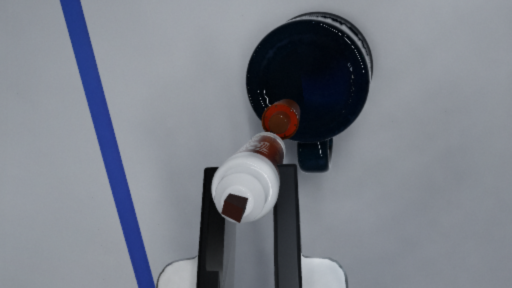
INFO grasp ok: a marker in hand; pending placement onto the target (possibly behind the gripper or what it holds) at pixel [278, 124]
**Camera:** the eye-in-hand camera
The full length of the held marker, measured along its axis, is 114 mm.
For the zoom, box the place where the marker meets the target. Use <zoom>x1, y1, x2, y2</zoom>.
<zoom>200, 90, 320, 210</zoom>
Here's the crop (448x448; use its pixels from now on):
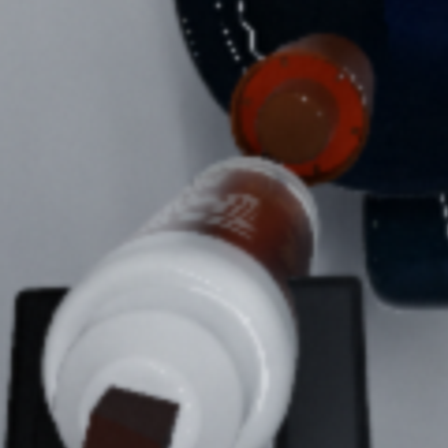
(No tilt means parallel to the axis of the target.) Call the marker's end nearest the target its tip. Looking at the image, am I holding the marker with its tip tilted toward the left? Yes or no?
Yes
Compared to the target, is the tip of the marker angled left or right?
Left.
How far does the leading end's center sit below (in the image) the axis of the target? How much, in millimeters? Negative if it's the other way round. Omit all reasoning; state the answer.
8.9
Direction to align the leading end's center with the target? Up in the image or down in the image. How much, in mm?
8.9 mm up
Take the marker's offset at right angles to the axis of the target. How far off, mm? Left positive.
2.7 mm
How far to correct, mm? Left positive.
-2.7 mm
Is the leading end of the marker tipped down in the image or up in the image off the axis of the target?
down
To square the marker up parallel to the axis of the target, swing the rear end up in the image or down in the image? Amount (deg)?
12 degrees down
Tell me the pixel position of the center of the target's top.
[291, 129]
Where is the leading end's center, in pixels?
[247, 228]
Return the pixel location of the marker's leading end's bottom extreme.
[246, 299]
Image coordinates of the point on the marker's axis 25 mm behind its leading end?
[233, 253]
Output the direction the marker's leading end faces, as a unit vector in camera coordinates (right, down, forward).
[0.09, -0.09, 0.99]
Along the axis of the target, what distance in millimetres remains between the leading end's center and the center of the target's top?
15.4 mm
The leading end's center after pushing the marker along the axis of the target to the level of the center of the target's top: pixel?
[270, 193]
